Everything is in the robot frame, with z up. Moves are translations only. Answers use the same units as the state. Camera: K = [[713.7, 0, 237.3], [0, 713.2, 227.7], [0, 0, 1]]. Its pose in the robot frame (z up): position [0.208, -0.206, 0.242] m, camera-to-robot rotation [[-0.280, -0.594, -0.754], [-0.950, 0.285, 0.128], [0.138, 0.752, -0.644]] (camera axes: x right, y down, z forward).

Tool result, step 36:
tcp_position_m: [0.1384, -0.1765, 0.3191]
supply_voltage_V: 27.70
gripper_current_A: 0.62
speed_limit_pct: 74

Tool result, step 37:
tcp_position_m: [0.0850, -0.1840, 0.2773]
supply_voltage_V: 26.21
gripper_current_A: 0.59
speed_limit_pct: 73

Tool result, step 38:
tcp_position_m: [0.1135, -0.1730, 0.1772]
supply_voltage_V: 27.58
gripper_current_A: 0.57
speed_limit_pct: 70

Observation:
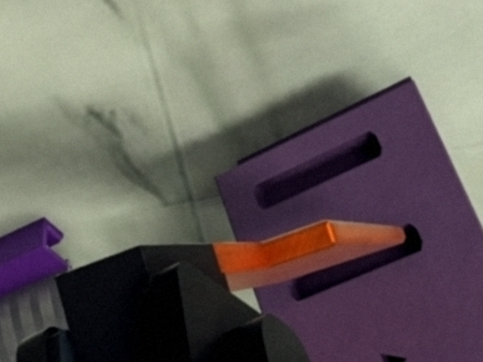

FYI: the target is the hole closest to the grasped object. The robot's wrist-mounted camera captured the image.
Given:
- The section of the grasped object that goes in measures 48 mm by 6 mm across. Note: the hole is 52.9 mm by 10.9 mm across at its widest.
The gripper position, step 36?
[0.1384, -0.1765, 0.3191]
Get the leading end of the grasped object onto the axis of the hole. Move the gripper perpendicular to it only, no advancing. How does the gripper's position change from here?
[-0.0001, -0.0001, 0.0003]
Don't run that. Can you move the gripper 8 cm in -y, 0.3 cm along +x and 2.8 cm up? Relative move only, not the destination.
[0.0030, -0.0800, 0.0280]
